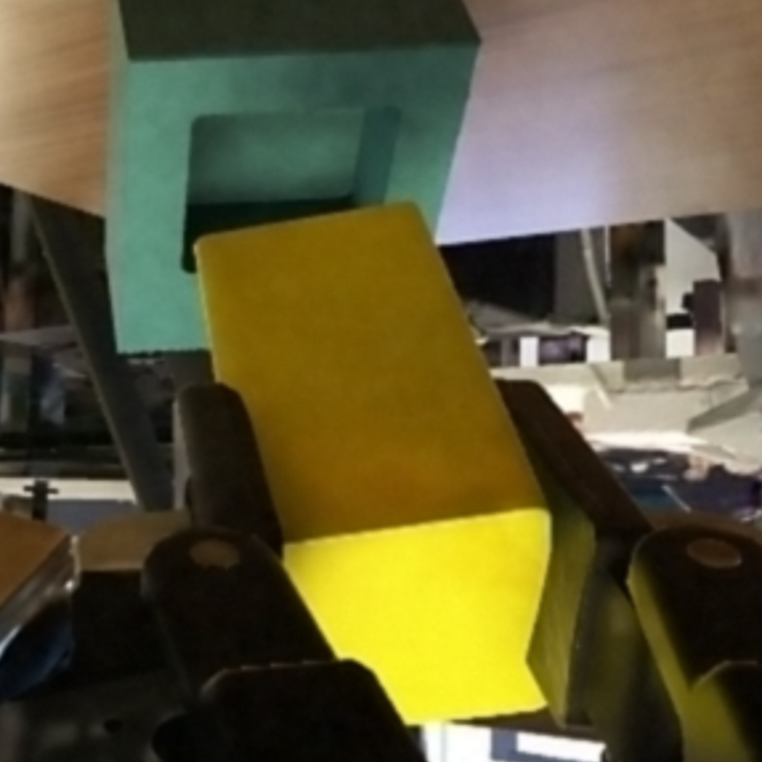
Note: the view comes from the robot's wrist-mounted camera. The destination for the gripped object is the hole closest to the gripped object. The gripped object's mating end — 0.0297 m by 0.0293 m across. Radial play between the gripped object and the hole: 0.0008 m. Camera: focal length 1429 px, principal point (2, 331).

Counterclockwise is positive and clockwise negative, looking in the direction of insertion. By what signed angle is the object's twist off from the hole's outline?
+10°
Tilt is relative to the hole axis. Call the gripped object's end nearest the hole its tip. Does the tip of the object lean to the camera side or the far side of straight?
It leans to the far side, by 10°.
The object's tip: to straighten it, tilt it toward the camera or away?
Toward, by 10°.
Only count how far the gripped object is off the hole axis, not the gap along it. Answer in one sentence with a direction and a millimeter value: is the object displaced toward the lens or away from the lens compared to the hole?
It is displaced 4.9 mm toward the lens.
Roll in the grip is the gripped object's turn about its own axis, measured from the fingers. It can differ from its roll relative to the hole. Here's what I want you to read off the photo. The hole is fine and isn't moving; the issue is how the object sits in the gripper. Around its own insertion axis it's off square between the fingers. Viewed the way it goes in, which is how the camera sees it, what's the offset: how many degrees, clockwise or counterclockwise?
11 degrees counterclockwise
